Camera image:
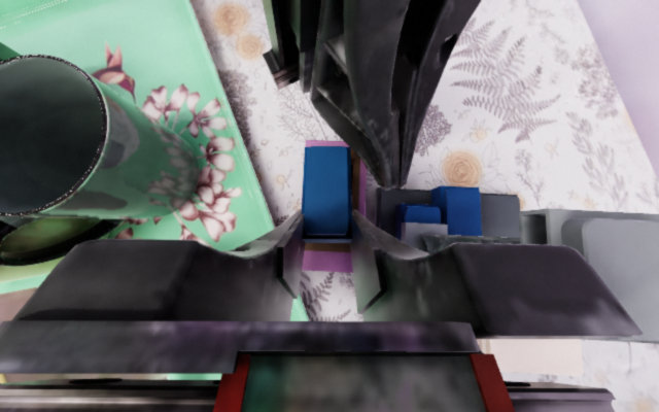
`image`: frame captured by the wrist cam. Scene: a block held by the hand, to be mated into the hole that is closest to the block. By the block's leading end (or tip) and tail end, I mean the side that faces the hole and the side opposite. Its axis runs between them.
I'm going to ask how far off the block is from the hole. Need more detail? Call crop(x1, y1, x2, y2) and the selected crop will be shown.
crop(240, 110, 430, 300)
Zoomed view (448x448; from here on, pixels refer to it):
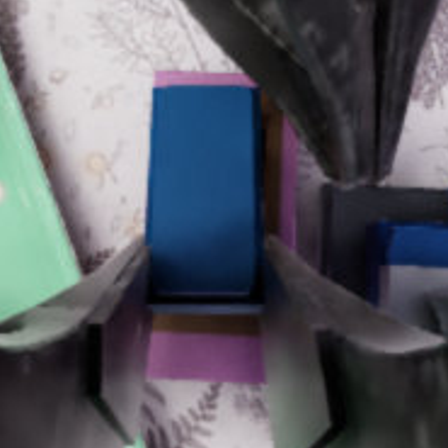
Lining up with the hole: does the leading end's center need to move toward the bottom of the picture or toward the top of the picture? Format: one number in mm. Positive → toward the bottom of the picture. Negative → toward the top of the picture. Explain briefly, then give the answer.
Leading end at [206, 210], hole at [217, 208]
Gap along the axis ≈ 9.3 mm
Pushed straight in, it lands at [207, 214]
Its miss has a component of 6.2 px toward the bottom of the picture
Scale that way ≈ 2.99 px/mm
Offset = 6.2 / 2.99 = 2.1 mm
Final answer: -2.1
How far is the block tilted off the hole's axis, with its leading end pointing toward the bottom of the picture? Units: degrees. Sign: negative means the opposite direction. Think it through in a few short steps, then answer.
Leading end at [206, 210]
20 mm back along its center line: [204, 187]
If it were straight, that would be at [205, 199]
The difference has a component of 12.9 px toward the top of the picture
At about 3.62 px/mm, that's 12.9 / 3.62 = 3.6 mm
Its tail end leans asin(3.6 / 20) = 10° that way, so its leading end points toward the bottom of the picture
Final answer: 10
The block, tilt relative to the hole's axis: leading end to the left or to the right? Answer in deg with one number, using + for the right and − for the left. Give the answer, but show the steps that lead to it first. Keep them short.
Leading end at [206, 210]
20 mm back along its center line: [204, 187]
If it were straight, that would be at [205, 199]
The difference has a component of 1.0 px to the left
At about 3.65 px/mm, that's 1.0 / 3.65 = 0.3 mm
Its tail end leans asin(0.3 / 20) = 1° that way, so its leading end points to the right
Final answer: 1
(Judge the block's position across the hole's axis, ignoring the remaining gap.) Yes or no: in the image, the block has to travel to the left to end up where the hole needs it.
No
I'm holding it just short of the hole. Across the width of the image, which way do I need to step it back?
To the right.
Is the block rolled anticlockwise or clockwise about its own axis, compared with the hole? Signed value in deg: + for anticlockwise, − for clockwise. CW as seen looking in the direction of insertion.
2
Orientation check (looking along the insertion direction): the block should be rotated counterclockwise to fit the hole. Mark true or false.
False
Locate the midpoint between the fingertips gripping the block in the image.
[205, 226]
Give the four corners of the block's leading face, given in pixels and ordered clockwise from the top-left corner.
[160, 119], [255, 119], [259, 314], [151, 313]
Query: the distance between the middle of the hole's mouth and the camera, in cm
16.2 cm
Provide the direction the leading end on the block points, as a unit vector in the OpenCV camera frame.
[0.02, 0.29, 0.96]
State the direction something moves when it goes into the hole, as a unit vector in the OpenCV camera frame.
[0.01, 0.12, 0.99]
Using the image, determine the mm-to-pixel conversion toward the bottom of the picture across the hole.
3.0
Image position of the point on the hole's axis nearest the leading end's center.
[217, 204]
